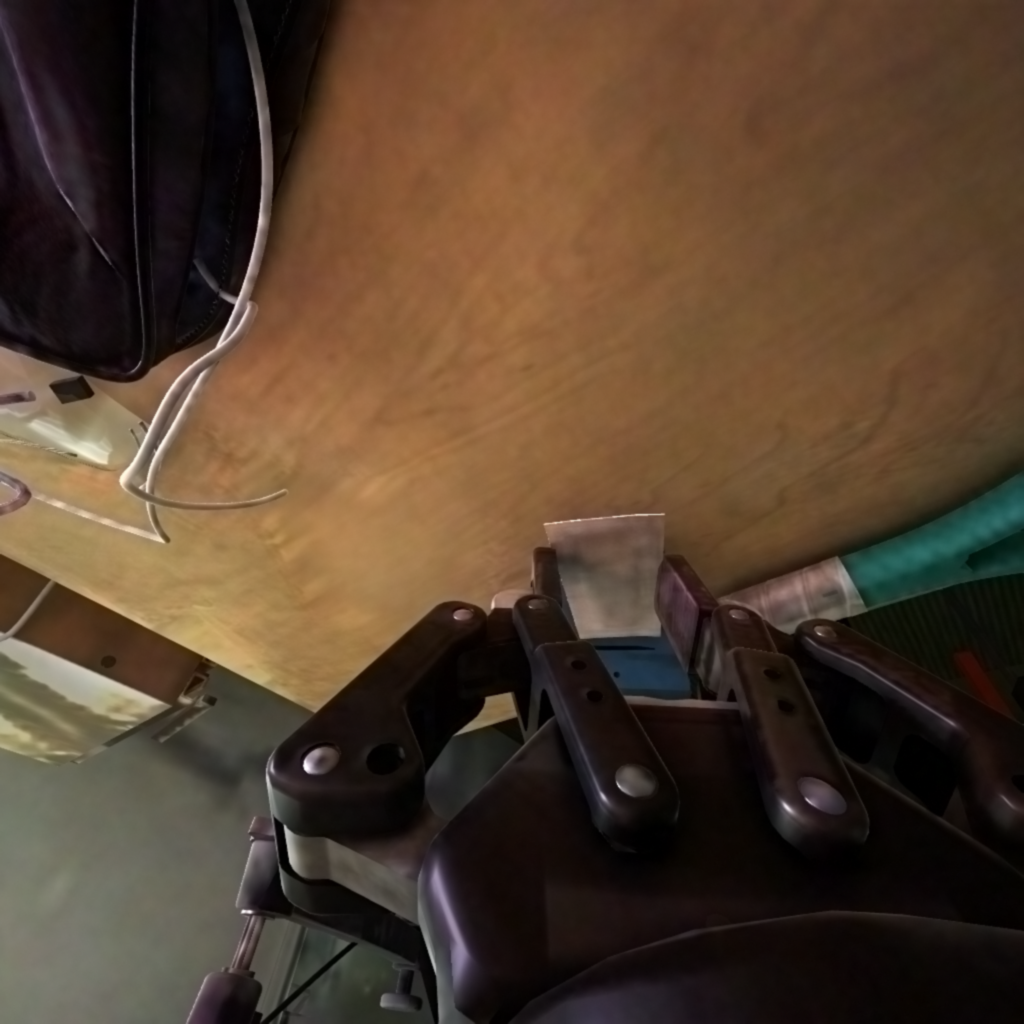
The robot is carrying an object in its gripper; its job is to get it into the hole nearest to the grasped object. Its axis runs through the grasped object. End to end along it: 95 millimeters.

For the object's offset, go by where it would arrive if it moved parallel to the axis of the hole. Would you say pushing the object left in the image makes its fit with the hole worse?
No
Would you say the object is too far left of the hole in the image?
No
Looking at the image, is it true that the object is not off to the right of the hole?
No
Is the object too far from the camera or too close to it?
Too close to the camera, by 3 mm.
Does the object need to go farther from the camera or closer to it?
Farther from the camera, by 3 mm.
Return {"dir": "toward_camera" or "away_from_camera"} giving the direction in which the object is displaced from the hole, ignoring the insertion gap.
{"dir": "toward_camera"}
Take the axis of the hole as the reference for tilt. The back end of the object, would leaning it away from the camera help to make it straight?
Yes
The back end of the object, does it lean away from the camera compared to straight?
No
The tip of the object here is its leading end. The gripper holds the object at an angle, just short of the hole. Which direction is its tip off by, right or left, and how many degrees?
Right, 5 degrees
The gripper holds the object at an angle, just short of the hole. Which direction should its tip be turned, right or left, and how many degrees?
Left, 5 degrees
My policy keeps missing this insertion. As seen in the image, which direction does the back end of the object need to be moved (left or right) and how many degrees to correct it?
Right, 5 degrees
